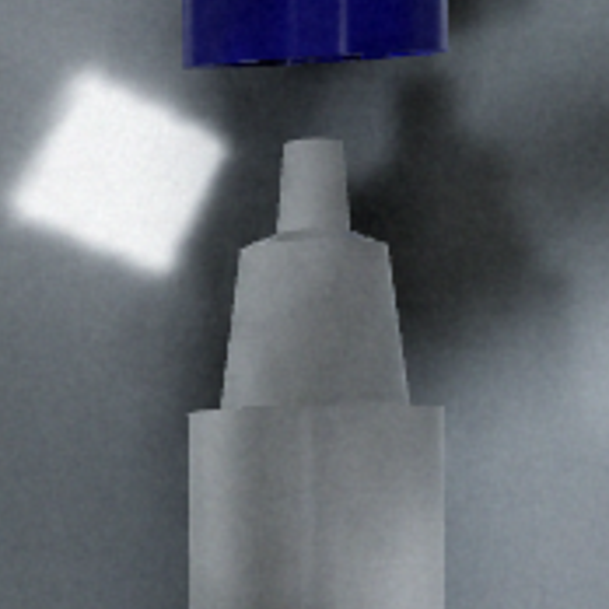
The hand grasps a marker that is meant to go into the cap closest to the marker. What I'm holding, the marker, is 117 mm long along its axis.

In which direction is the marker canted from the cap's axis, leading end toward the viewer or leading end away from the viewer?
Away
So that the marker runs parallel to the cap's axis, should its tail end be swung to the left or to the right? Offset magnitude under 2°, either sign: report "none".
none
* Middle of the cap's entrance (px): (314, 59)
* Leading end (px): (313, 143)
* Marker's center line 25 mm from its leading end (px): (314, 506)
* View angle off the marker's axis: 80.8°
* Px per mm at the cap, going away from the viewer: 0.4
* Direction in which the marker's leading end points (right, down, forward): [-0.01, -1.00, -0.06]
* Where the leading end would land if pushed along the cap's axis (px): (312, 57)
